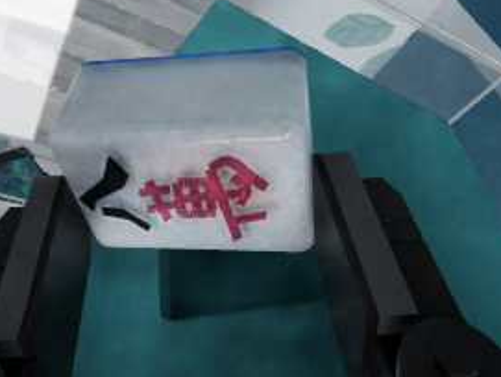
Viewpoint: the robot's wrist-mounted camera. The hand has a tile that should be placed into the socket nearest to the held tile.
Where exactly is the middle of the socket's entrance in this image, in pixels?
(266, 250)

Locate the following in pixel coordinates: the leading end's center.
(207, 209)

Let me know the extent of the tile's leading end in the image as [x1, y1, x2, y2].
[99, 170, 312, 256]

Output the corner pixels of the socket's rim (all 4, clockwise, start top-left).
(157, 218), (362, 185), (399, 289), (160, 322)

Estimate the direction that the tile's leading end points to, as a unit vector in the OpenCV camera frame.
[0.22, 0.73, 0.65]

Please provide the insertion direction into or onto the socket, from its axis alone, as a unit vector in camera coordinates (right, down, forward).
[0.22, 0.70, 0.68]

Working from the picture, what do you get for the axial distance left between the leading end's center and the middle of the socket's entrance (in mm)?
13.2

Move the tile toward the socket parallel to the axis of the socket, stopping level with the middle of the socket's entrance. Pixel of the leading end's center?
(217, 244)

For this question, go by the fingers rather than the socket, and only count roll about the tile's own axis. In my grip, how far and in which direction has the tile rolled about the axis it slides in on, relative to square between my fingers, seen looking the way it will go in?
11° clockwise

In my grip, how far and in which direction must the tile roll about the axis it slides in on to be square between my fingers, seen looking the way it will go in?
11° counterclockwise

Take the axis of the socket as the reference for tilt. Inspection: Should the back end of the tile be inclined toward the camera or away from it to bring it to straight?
The back end should be inclined 2° toward the camera.

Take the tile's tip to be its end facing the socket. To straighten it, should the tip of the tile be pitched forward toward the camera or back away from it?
The tip should be pitched back away from the camera.

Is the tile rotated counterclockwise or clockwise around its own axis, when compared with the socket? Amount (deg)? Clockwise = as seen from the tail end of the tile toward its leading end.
12° clockwise

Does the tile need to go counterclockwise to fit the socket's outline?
Yes

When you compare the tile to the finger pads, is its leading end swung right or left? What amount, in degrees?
6° right

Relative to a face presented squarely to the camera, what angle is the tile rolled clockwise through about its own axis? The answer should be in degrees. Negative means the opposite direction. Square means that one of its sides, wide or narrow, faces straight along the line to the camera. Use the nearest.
+20

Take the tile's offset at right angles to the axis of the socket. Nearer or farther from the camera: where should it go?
nearer

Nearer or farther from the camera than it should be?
farther
